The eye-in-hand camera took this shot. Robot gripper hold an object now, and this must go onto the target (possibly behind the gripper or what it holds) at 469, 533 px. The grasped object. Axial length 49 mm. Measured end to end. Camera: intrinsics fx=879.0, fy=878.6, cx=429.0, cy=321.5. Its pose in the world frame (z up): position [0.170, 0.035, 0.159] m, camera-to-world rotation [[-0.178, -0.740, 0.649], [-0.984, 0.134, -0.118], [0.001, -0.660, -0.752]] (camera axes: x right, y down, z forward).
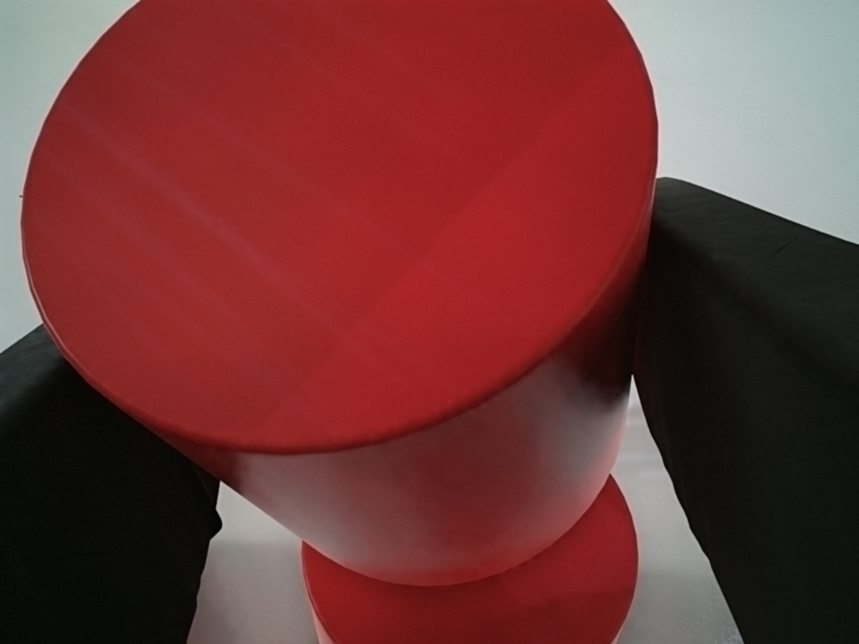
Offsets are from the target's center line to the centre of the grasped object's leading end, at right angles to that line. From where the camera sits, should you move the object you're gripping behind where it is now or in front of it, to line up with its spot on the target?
In front
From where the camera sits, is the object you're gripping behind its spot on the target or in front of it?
Behind
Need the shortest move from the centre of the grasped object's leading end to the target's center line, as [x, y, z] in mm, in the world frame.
[-7.0, -3.7, 0.0]
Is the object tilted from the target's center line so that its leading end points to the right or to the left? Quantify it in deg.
8° right
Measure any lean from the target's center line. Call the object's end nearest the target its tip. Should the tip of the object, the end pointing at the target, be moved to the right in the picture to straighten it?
No
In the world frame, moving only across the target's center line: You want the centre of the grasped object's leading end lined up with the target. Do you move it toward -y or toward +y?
-y
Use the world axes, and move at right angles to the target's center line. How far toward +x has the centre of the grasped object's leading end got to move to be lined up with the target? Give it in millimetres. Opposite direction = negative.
-7.0
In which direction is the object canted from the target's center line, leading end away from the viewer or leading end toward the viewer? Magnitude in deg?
16° away
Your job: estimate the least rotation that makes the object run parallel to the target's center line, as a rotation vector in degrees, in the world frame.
[12, 14, 0]
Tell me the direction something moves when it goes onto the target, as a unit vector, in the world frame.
[0.00, 0.00, -1.00]
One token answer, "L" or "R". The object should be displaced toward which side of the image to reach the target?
R
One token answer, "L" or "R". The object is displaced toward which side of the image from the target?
L
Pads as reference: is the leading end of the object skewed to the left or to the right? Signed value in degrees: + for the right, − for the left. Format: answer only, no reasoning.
1
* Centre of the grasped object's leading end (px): (433, 391)
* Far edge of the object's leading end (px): (434, 228)
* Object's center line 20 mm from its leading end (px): (402, 318)
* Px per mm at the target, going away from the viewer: 6.8
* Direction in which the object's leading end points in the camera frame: [0.16, 0.43, 0.89]
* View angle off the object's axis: 23°
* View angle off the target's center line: 28°
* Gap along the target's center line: 23.3 mm
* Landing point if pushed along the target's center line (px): (433, 492)
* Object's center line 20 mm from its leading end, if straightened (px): (434, 272)
